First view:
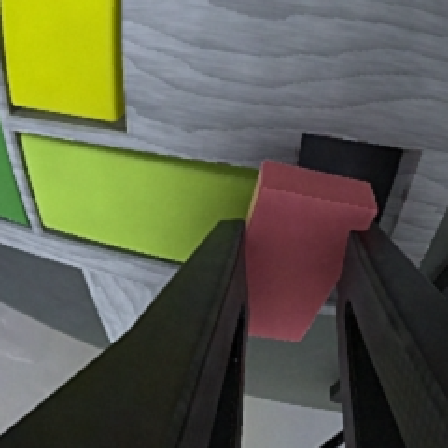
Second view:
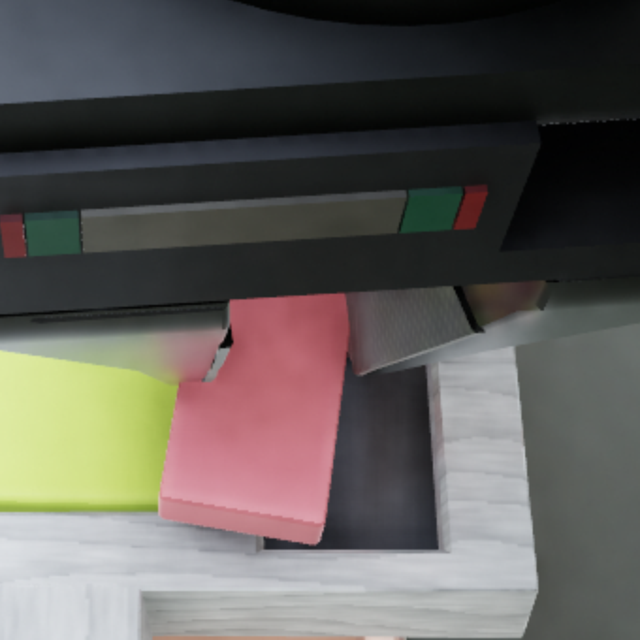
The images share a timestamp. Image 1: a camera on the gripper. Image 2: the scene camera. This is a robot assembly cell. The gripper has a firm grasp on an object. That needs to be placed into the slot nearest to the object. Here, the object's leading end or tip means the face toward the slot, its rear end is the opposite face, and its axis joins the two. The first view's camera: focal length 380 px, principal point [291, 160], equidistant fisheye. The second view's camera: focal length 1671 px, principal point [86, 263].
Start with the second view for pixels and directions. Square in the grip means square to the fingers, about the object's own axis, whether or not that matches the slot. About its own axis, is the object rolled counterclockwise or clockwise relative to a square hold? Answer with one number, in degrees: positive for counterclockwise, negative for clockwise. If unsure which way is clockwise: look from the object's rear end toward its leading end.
-14

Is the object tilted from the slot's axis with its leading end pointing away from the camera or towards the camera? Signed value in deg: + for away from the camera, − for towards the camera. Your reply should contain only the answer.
2

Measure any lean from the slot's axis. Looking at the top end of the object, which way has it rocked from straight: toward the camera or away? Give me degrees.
Toward the camera, 2°

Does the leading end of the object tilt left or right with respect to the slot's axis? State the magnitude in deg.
left, 5°

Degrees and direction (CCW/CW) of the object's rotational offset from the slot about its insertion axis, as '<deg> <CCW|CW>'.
8 CW

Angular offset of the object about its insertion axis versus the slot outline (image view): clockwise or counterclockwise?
clockwise

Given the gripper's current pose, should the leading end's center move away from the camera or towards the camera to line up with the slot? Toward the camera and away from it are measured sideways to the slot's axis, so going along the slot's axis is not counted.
away

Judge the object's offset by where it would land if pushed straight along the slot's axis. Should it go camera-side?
No.

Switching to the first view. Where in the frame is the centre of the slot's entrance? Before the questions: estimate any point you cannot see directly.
[336, 237]

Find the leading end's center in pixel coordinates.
[285, 254]

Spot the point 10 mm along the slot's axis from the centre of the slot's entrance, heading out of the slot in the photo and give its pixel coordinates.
[337, 273]

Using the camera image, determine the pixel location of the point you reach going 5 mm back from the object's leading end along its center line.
[285, 273]

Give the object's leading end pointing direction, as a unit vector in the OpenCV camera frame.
[-0.02, -0.56, 0.83]

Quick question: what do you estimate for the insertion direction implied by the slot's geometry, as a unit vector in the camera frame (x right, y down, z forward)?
[0.07, -0.52, 0.85]

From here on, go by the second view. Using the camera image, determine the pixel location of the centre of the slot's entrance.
[346, 376]

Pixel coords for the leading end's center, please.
[262, 369]

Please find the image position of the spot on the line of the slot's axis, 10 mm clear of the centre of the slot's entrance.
[347, 338]

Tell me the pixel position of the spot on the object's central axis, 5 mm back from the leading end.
[265, 351]

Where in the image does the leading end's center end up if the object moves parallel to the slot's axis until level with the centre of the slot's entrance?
[263, 388]

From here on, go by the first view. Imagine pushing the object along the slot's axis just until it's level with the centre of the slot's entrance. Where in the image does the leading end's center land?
[287, 236]

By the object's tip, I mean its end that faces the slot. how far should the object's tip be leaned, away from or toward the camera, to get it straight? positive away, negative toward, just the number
+3°

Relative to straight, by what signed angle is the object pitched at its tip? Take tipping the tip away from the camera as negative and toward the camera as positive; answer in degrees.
+3°

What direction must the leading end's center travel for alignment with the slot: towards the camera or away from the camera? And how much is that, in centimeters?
0.0 cm
